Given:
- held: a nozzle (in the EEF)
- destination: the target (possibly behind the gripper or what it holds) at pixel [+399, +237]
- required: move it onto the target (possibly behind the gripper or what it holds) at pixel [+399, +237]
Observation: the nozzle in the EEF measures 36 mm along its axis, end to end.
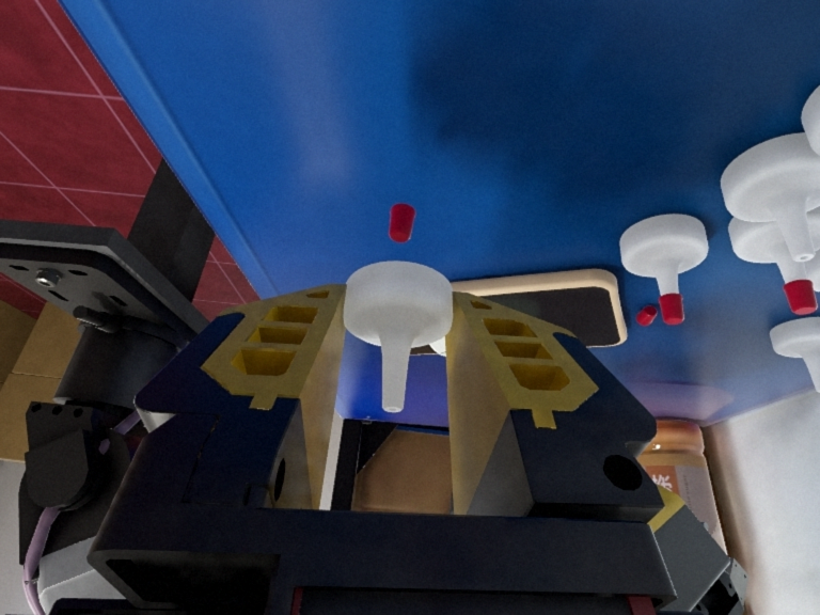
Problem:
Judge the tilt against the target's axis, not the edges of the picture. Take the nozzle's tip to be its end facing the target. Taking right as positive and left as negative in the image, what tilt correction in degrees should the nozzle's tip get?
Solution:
3.6°

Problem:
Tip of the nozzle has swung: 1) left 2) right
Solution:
1

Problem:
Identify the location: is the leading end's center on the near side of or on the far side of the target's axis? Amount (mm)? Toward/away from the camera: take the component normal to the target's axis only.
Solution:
2 mm to the near side

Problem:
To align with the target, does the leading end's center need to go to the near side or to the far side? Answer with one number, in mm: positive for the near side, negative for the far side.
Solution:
-2

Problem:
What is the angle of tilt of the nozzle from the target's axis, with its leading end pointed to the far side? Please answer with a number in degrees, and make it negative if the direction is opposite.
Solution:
5.0

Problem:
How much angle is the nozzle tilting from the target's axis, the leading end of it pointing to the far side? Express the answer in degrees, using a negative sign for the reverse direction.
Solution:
5.0
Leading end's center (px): [399, 292]
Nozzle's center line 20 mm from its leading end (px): [395, 353]
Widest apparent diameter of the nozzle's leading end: 108 px
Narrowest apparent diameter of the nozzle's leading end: 58 px
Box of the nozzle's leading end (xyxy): [345, 260, 453, 318]
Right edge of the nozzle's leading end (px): [452, 296]
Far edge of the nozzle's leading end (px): [395, 318]
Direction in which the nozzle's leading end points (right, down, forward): [0.03, -0.86, 0.51]
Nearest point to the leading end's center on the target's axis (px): [391, 294]
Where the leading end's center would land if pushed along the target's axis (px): [406, 235]
